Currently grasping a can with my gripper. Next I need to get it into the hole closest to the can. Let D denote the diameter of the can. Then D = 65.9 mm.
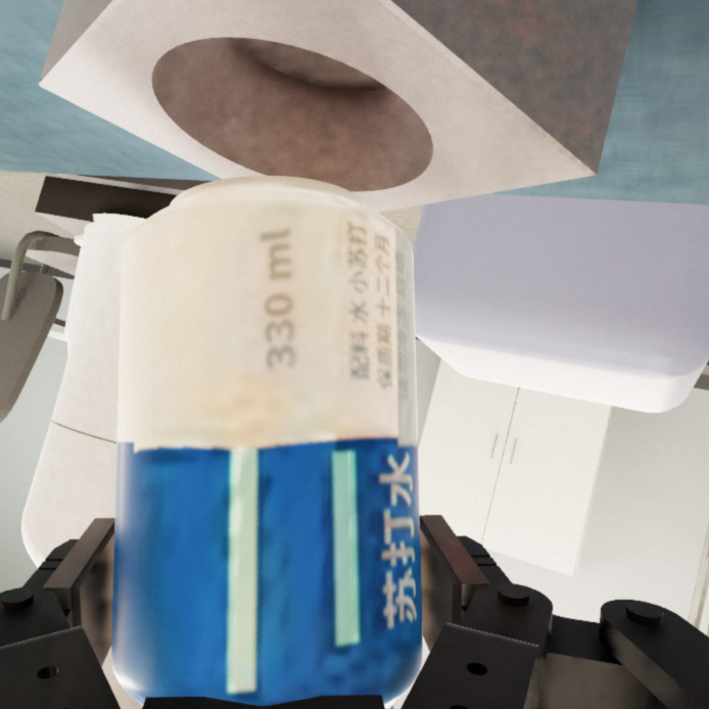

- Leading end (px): (267, 215)
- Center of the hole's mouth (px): (291, 129)
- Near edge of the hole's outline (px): (312, 51)
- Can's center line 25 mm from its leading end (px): (267, 321)
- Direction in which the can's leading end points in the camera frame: [0.00, -0.99, 0.11]
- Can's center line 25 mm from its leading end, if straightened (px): (239, 317)
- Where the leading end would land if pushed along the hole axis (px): (291, 130)

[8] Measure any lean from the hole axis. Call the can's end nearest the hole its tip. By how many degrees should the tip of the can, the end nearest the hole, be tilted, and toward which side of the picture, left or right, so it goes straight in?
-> 15° to the right

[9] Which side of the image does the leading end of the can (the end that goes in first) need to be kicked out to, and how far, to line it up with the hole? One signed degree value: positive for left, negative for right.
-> -15°

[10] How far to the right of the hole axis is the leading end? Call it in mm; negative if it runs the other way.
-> 0

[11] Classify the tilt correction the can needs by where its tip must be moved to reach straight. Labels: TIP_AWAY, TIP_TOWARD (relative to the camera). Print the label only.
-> TIP_TOWARD

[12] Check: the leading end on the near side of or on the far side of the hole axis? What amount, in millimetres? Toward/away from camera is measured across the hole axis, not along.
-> 1 mm to the far side
